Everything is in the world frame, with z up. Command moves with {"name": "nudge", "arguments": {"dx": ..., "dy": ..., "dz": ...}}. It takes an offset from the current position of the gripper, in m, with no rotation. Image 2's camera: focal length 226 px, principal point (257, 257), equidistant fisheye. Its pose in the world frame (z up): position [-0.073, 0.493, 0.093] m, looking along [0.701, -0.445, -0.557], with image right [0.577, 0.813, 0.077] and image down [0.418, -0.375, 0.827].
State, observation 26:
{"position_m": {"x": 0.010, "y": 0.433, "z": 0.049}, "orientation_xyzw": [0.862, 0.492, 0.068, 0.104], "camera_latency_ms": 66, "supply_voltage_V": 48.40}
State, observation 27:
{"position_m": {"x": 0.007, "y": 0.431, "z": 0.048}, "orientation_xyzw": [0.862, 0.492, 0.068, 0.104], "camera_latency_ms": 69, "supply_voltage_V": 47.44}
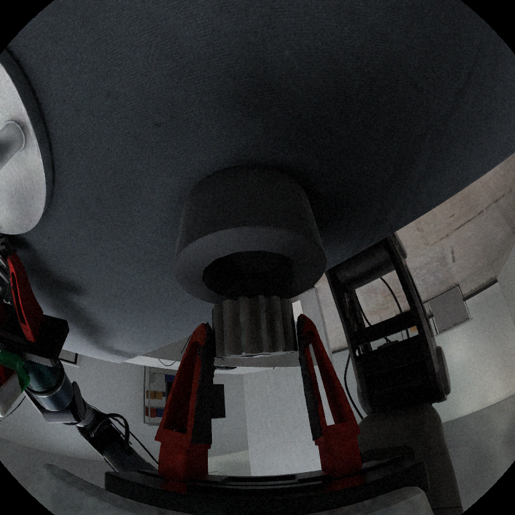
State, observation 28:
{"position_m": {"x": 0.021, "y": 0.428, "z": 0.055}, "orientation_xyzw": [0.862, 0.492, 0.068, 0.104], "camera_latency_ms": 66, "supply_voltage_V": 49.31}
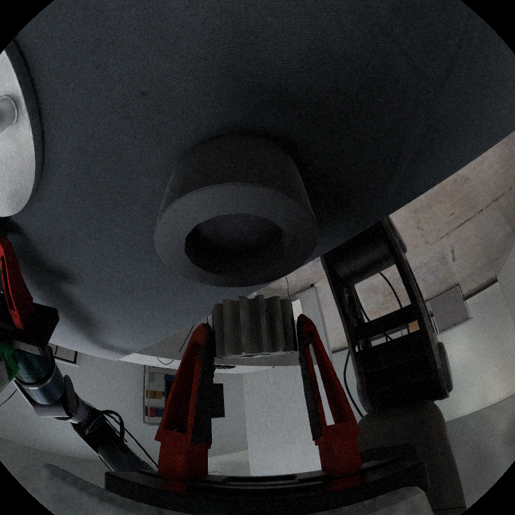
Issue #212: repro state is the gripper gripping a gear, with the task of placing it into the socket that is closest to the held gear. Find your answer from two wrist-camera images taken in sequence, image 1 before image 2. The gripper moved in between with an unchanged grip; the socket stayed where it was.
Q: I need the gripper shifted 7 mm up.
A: {"name": "nudge", "arguments": {"dx": 0.000, "dy": 0.000, "dz": 0.007}}
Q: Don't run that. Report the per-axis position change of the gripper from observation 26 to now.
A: {"x": 0.011, "y": -0.005, "z": 0.006}
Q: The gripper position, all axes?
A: {"x": 0.021, "y": 0.428, "z": 0.055}
